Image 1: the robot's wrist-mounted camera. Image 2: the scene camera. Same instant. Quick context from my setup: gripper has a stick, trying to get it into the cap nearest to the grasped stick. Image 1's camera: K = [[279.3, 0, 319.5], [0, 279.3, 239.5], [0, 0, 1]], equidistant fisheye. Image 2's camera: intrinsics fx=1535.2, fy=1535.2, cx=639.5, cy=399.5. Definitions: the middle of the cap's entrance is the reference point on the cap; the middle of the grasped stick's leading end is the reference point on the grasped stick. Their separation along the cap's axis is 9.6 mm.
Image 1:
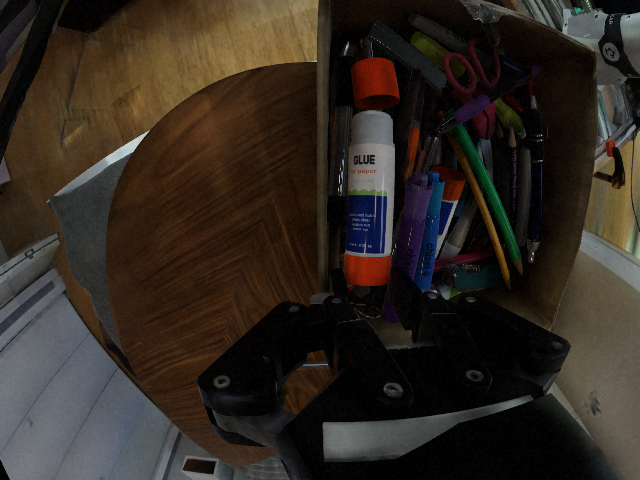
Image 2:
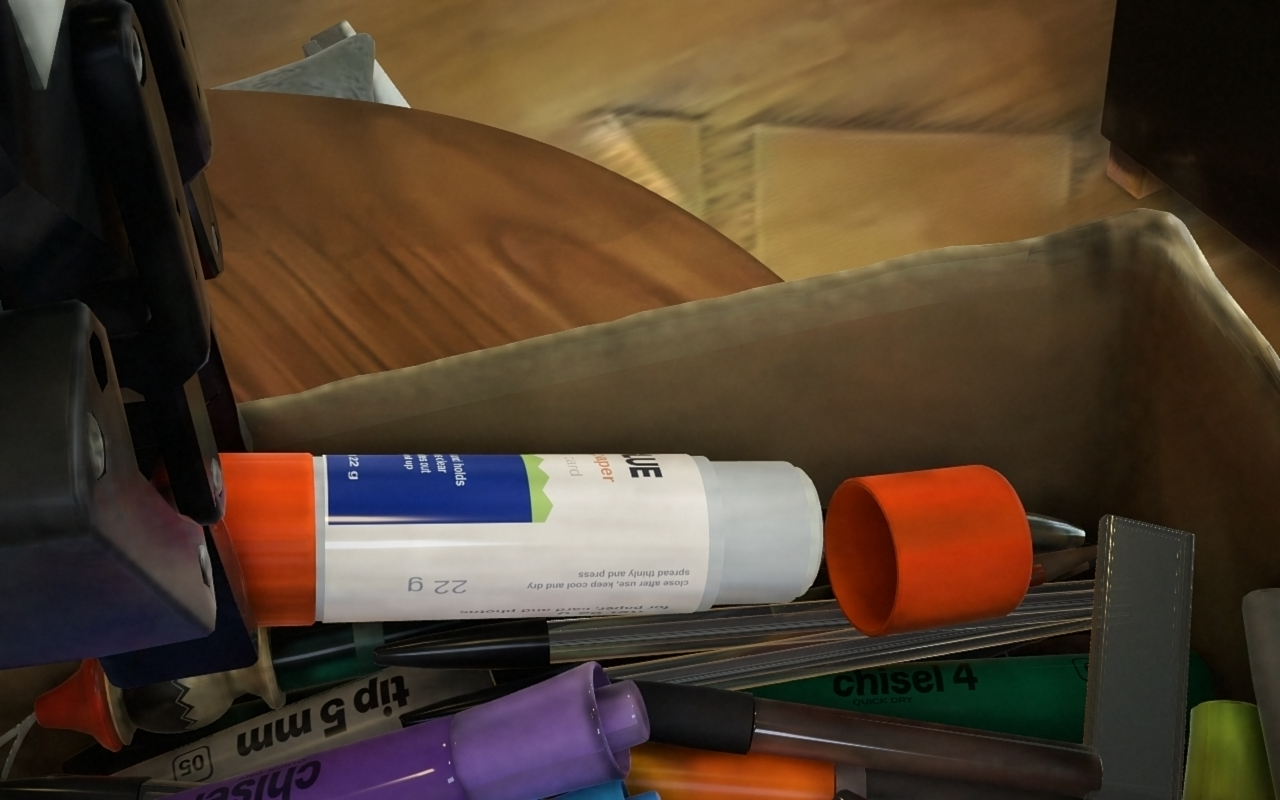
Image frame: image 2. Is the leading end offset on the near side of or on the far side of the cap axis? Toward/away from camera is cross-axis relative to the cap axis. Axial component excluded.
Far side
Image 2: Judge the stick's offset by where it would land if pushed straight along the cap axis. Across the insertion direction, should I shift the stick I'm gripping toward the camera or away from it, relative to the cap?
I should shift it toward the camera.
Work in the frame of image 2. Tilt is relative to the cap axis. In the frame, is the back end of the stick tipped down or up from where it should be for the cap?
up
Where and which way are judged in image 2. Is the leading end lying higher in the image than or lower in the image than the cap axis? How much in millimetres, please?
5.5 mm higher
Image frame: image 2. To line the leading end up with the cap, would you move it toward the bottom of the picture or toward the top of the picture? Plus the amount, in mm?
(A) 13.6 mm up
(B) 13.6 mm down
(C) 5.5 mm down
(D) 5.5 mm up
C
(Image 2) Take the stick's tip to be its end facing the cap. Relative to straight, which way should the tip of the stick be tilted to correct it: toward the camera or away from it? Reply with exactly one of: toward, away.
away
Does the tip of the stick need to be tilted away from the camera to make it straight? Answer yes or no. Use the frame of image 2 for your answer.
yes
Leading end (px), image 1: [372, 116]
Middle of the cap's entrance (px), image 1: [377, 102]
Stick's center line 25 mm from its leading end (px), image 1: [372, 156]
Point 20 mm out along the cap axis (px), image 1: [382, 133]
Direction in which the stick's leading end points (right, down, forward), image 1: [0.02, -1.00, -0.08]
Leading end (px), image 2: [801, 531]
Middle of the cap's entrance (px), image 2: [860, 557]
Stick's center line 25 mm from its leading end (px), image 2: [658, 531]
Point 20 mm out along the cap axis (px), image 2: [751, 570]
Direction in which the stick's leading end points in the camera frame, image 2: [0.96, 0.02, 0.26]
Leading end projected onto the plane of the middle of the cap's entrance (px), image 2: [852, 526]
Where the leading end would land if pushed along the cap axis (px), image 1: [369, 101]
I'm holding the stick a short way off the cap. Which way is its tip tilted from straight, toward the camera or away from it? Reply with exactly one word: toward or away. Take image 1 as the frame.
away
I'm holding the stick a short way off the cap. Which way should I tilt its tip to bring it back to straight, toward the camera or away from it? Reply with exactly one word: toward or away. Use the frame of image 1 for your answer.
toward
